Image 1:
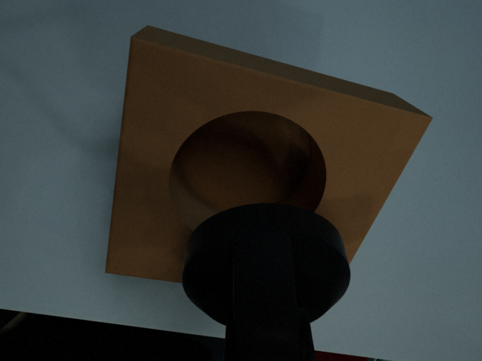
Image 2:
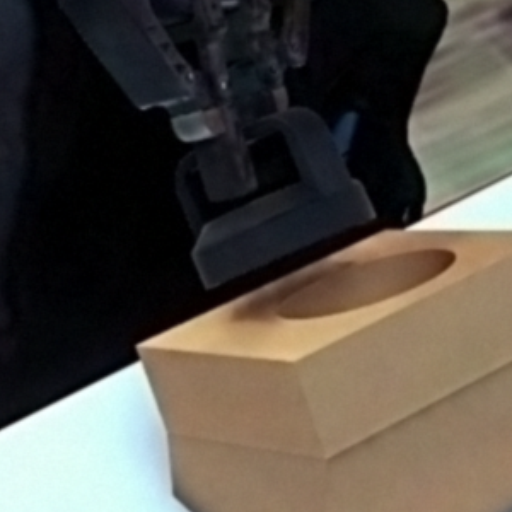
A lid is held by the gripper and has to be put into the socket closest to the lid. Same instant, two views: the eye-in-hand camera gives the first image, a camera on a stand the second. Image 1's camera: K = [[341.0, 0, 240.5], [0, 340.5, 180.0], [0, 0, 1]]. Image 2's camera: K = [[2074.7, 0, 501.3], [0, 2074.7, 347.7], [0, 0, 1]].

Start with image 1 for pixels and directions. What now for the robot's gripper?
Tilt the lid's tail end 6° to the right and 11° nearer to the camera, pivoting on its leading end. Shift the lid 1 mm to the left and 29 mm nearer to the camera. Then push it straight in.
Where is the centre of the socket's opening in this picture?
(248, 186)
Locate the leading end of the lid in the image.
(263, 256)
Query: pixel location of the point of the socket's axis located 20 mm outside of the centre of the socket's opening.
(253, 210)
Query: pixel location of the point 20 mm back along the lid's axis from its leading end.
(265, 295)
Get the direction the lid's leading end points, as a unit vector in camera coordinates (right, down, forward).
[0.00, -0.67, 0.74]
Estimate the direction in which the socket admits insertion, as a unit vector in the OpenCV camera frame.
[-0.08, -0.50, 0.86]
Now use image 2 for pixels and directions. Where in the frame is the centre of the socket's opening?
(366, 283)
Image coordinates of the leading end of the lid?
(291, 252)
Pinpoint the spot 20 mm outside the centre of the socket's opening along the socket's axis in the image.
(351, 237)
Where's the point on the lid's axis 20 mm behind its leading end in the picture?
(271, 207)
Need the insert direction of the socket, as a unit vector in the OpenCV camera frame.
[0.28, 0.92, 0.27]
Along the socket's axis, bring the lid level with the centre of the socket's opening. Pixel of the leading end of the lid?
(305, 294)
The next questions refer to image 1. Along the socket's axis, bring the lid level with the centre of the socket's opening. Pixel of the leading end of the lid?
(259, 233)
